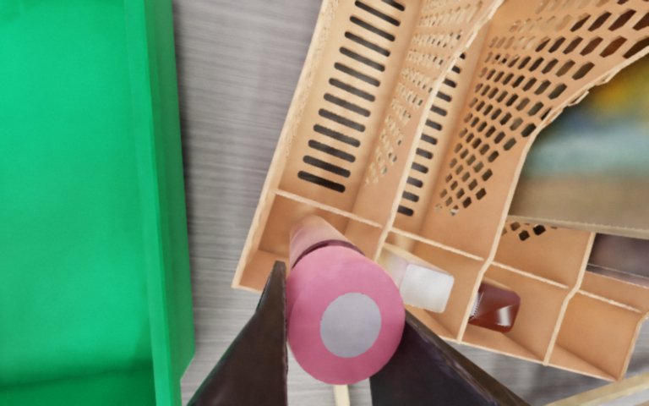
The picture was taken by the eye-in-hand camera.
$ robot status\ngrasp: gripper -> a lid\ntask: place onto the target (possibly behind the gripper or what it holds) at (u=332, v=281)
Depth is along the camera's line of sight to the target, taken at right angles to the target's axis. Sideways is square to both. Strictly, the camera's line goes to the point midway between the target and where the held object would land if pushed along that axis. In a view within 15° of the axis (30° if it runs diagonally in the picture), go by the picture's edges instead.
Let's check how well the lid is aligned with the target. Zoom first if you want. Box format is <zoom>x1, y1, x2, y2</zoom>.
<zoom>230, 200, 410, 380</zoom>
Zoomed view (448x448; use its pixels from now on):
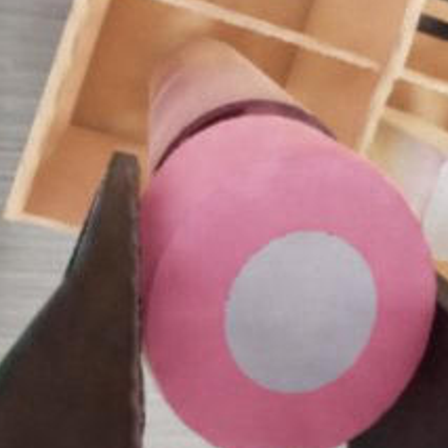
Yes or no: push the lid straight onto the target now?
No. Tilt the lid's back end 5° to the left, pivoting on its leading end. Shift the lid 2.1 mm to the right and 2.2 mm toward the viewer. Then push it straight on.
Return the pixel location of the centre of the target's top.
(254, 204)
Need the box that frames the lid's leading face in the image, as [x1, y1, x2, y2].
[132, 115, 369, 361]
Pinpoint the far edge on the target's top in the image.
(294, 296)
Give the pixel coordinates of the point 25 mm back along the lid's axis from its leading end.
(302, 311)
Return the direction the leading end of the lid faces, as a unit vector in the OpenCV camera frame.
[-0.22, 0.00, 0.98]
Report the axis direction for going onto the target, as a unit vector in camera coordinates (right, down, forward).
[-0.15, -0.05, 0.99]
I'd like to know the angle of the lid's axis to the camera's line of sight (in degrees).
27°
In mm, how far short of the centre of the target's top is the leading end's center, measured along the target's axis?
7.8 mm
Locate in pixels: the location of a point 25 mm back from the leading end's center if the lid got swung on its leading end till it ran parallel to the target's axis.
(291, 322)
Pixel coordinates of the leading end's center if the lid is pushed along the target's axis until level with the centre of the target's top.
(248, 219)
